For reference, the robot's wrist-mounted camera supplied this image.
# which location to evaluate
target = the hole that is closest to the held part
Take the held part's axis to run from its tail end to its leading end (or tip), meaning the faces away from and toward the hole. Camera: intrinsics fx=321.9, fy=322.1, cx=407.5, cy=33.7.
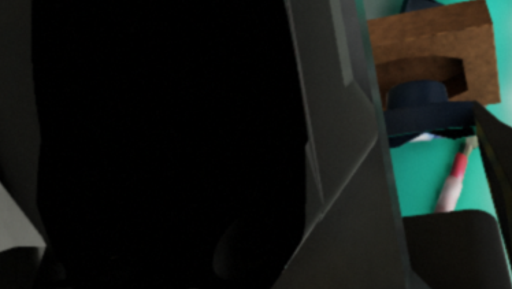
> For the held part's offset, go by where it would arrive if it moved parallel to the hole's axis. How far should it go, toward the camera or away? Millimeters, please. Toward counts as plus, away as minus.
-4.4 mm
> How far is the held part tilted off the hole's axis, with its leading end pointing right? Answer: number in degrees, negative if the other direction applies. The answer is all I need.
-6
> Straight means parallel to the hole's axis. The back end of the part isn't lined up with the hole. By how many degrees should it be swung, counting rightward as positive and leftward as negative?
-6°
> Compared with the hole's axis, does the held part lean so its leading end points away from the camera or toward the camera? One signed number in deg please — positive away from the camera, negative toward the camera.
-23
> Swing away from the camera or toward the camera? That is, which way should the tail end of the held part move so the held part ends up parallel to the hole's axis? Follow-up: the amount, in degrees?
Toward, 23°
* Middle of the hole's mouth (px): (410, 83)
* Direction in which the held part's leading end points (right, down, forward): [-0.09, -0.87, 0.48]
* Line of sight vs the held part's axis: 71°
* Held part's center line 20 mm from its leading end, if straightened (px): (415, 123)
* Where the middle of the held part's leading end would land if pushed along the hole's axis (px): (415, 77)
